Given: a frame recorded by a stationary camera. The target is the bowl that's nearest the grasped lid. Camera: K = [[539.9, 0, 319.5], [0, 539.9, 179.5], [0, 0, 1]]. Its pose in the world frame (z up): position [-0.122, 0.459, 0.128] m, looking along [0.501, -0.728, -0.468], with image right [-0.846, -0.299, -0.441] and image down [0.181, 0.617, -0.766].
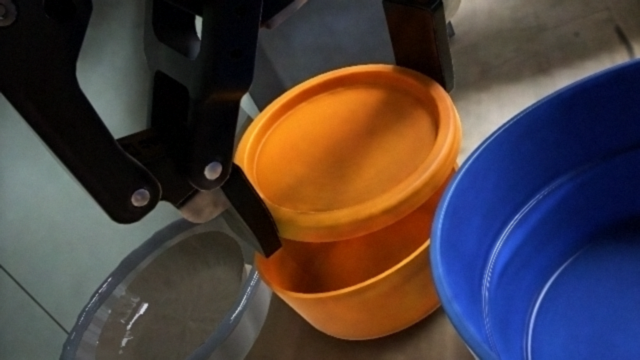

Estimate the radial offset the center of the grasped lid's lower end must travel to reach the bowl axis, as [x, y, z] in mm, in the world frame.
[0.0, 14.0, 0.0]
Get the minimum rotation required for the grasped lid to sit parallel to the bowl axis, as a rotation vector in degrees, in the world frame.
[10, 12, 0]
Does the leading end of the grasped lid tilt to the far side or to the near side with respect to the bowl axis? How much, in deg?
15.0° to the far side
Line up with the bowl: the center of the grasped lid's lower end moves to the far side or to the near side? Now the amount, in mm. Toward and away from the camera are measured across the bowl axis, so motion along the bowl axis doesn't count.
12 mm to the near side
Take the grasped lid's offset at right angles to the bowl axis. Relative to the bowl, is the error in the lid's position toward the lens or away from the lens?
Away from the lens
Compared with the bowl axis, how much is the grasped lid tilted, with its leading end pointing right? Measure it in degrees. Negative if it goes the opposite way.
-5.4
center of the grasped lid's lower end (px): [343, 148]
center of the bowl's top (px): [352, 210]
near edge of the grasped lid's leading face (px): [385, 228]
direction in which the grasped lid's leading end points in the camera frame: [0.29, 0.67, 0.68]
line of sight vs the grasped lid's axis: 49.2°
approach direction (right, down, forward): [0.44, 0.77, 0.47]
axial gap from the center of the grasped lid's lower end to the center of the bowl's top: 16 mm
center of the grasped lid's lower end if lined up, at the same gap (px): [332, 173]
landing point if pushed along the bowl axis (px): [362, 184]
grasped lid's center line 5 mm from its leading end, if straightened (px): [337, 136]
